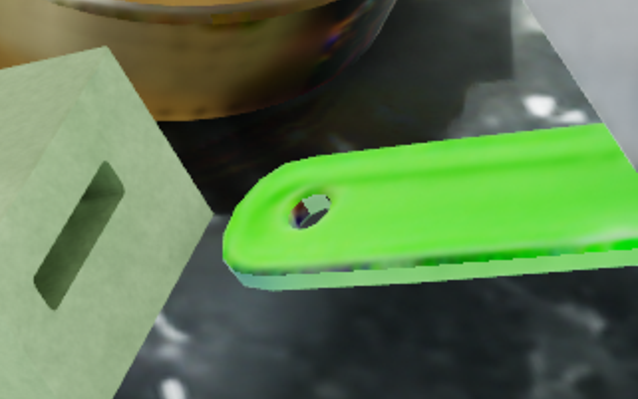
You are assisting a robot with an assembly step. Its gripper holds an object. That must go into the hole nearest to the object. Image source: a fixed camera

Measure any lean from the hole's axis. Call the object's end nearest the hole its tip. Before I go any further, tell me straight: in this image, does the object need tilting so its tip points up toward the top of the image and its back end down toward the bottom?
No
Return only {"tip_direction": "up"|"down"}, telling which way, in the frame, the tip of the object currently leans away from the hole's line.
{"tip_direction": "up"}
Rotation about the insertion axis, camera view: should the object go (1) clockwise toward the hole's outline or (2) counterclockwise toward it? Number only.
1
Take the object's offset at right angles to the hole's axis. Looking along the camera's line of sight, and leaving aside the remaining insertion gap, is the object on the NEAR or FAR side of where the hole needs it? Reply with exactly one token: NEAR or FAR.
FAR
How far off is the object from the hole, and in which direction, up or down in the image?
2.4 mm down
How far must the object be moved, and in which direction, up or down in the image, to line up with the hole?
2.4 mm up
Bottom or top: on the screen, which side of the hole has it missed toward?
bottom
